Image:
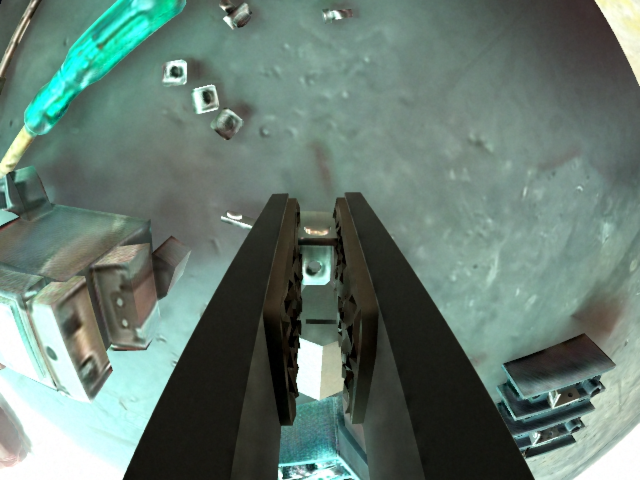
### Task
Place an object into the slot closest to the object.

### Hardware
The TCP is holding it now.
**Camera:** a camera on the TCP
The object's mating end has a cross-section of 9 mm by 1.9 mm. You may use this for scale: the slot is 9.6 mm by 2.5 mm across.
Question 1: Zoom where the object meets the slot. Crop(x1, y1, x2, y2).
crop(220, 140, 410, 330)
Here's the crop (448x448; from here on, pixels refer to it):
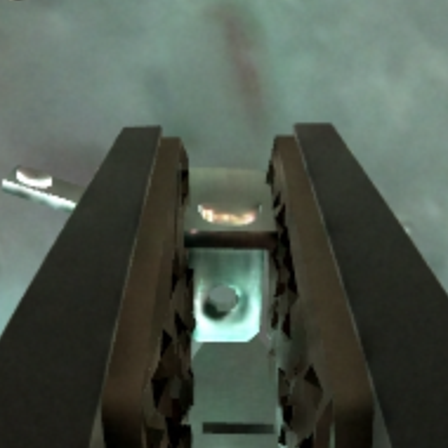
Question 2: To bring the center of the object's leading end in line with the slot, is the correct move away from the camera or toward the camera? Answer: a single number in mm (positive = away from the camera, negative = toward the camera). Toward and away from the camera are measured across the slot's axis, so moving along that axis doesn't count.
0.4
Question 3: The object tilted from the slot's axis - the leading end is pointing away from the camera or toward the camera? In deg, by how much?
8 degrees away
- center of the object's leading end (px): (221, 336)
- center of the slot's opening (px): (238, 428)
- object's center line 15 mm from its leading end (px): (225, 229)
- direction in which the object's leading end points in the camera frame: [-0.04, 0.88, 0.47]
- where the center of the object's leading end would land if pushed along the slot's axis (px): (218, 429)
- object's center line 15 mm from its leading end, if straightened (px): (226, 222)
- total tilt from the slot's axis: 8 degrees
